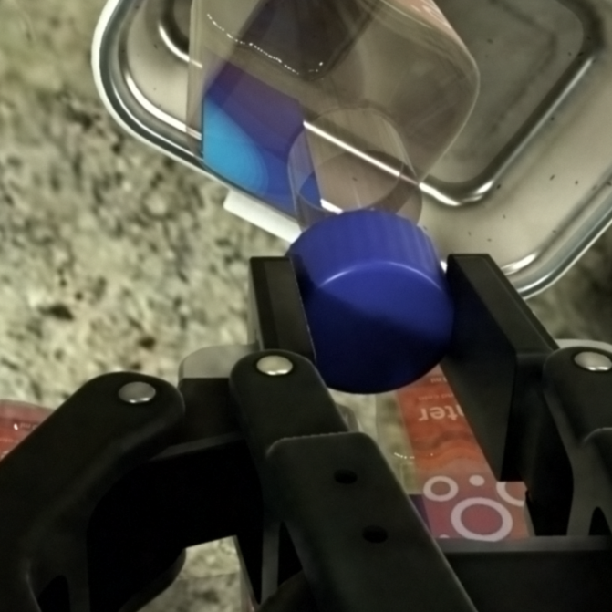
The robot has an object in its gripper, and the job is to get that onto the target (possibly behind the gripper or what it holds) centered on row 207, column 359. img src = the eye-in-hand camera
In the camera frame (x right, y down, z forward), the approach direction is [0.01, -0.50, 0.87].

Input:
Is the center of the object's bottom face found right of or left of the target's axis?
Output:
left

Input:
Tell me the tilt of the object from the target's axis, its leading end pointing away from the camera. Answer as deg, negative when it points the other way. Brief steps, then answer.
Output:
If it were straight, the object would be seen about 34° from end-on
It's seen about 36° from end-on
Its rear end leans 36 - 34 = 2° away from the camera, so its leading end points toward the camera
Answer: -2

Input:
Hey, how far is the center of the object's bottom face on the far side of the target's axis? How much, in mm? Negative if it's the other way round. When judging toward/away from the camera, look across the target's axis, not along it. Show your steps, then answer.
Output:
Leading end at (358, 279), target at (359, 207)
Gap along the axis ≈ 17.3 mm
Pushed straight on, it lands at (346, 234)
Its miss has a component of 22.2 px away from the camera
Scale that way ≈ 4.23 px/mm
Offset = 22.2 / 4.23 = 5.2 mm
Answer: 5.2

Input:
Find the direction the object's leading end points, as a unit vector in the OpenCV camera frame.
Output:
[-0.01, -0.52, 0.85]

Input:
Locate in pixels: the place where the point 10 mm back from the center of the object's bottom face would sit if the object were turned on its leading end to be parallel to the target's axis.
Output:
(366, 309)
